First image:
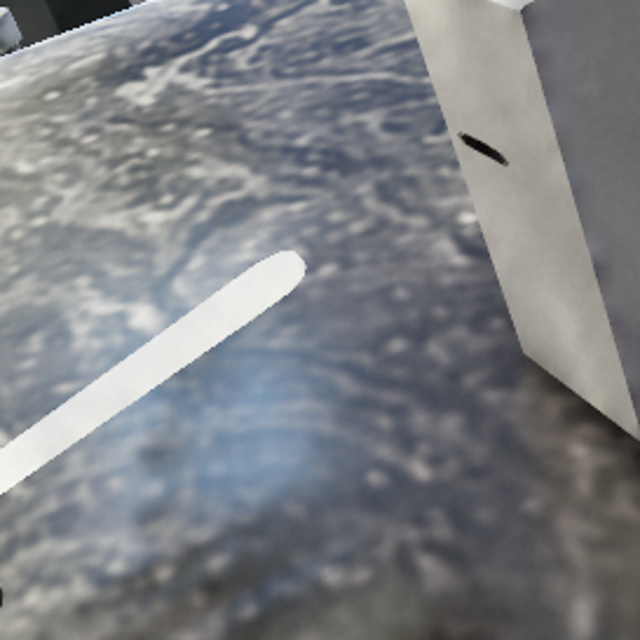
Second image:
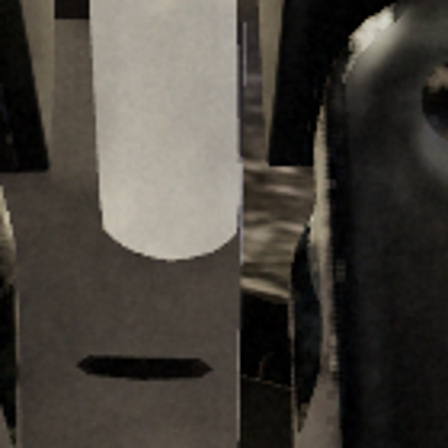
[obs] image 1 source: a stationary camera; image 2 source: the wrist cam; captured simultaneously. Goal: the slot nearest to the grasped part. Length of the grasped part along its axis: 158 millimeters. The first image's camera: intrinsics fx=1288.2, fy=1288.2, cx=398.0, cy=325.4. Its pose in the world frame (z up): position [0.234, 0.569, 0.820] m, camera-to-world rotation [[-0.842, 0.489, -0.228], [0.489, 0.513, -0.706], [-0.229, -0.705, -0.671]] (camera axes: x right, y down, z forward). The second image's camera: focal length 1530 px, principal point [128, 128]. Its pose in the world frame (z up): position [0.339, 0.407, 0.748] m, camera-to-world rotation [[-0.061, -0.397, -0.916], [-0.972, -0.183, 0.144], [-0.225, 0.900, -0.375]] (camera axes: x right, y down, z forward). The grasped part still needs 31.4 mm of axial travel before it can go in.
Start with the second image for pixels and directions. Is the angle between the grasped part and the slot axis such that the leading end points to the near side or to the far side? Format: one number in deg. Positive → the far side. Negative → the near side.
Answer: -7.7
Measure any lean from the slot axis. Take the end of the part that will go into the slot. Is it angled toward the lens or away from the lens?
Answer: Toward the lens
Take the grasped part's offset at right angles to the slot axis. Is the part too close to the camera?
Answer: No.
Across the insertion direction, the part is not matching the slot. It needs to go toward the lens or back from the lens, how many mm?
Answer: Toward the lens, 2.7 mm.
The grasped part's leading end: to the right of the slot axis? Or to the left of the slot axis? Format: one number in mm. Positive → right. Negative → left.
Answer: 4.8
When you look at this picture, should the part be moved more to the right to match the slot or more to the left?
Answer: left
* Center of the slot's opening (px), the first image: [481, 147]
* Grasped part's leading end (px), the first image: [299, 257]
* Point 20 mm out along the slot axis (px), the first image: [368, 210]
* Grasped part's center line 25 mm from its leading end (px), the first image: [161, 358]
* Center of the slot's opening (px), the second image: [143, 368]
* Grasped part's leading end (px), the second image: [172, 253]
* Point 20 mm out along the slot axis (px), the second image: [133, 319]
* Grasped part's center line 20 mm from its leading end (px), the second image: [163, 149]
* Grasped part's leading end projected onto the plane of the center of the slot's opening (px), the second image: [181, 340]
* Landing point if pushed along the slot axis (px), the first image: [474, 159]
